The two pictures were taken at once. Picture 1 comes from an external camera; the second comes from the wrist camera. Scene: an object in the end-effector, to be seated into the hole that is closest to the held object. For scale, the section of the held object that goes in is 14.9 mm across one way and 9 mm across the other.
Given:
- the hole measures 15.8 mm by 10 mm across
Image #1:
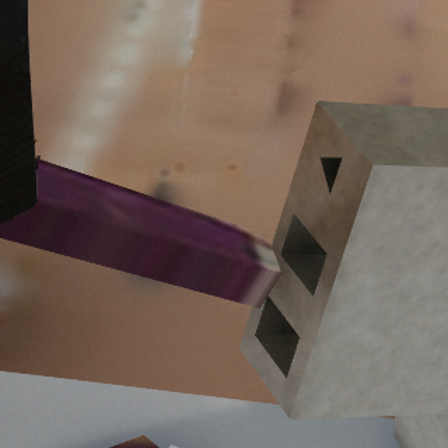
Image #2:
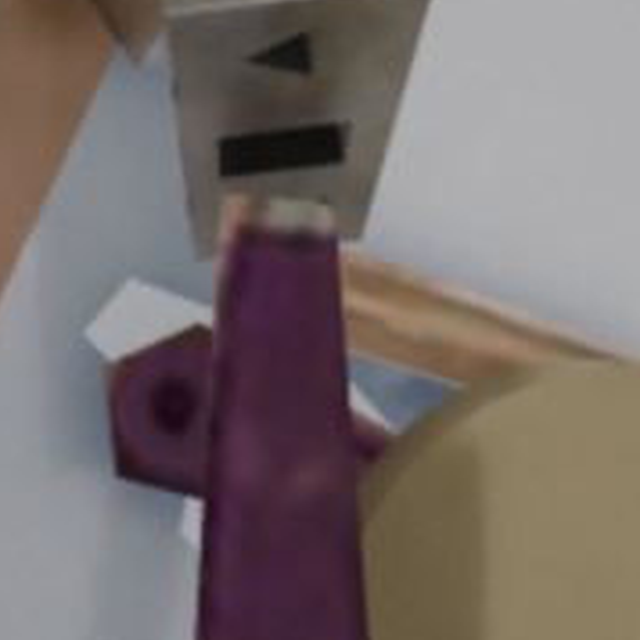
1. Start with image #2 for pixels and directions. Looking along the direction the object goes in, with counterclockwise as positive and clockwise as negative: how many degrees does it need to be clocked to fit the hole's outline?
5°
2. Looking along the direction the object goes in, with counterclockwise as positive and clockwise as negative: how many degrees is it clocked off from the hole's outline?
-5°
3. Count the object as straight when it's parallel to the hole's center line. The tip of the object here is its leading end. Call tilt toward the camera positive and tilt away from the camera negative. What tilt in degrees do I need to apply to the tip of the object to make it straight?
+13°
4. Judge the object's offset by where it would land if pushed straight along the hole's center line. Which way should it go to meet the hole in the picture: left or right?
Right
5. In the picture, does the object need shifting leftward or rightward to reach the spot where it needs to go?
It needs shifting rightward.
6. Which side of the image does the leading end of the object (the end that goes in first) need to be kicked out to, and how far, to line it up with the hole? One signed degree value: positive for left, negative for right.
6°
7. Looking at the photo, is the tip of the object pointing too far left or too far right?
It's pointing too far right.
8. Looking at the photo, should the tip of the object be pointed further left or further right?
It should be pointed further left.
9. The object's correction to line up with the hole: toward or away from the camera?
Toward
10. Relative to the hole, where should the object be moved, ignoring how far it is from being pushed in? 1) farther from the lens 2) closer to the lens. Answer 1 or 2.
2
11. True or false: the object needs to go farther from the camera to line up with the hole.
False
